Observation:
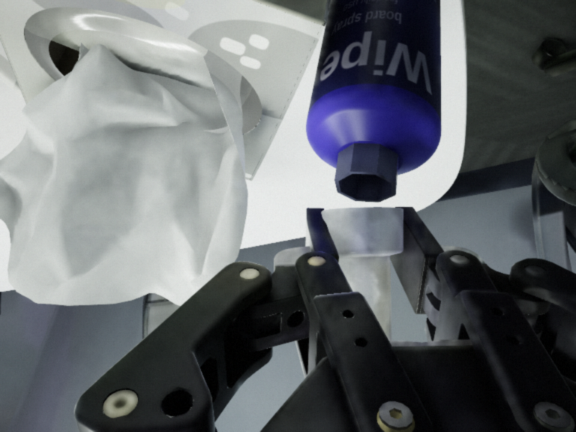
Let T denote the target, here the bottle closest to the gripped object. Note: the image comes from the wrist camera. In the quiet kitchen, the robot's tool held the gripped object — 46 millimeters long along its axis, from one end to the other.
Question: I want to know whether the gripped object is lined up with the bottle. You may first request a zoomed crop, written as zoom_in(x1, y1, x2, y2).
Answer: zoom_in(240, 110, 460, 330)
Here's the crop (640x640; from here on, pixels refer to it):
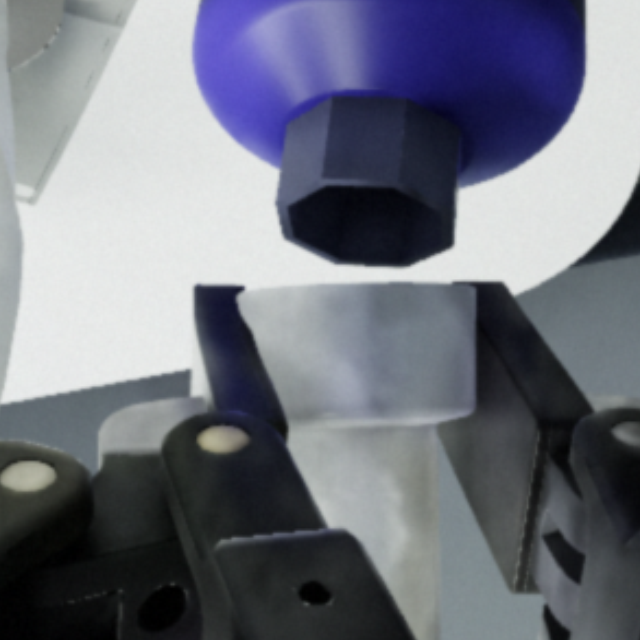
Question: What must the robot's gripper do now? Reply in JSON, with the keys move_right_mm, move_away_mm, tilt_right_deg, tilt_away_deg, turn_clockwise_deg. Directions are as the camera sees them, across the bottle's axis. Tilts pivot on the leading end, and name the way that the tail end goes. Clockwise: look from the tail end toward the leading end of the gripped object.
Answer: {"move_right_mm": 0.3, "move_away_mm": 0.5, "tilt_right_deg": -8, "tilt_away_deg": -23, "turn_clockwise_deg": 0}
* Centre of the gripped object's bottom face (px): [354, 290]
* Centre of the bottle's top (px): [365, 225]
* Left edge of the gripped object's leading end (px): [236, 293]
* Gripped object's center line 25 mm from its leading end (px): [360, 498]
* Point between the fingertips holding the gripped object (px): [340, 349]
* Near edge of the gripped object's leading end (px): [363, 282]
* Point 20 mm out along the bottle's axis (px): [347, 372]
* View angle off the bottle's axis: 61 deg
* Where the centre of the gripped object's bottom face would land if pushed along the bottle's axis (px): [362, 223]
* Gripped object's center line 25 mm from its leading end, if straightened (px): [331, 486]
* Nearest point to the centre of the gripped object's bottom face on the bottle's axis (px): [357, 292]
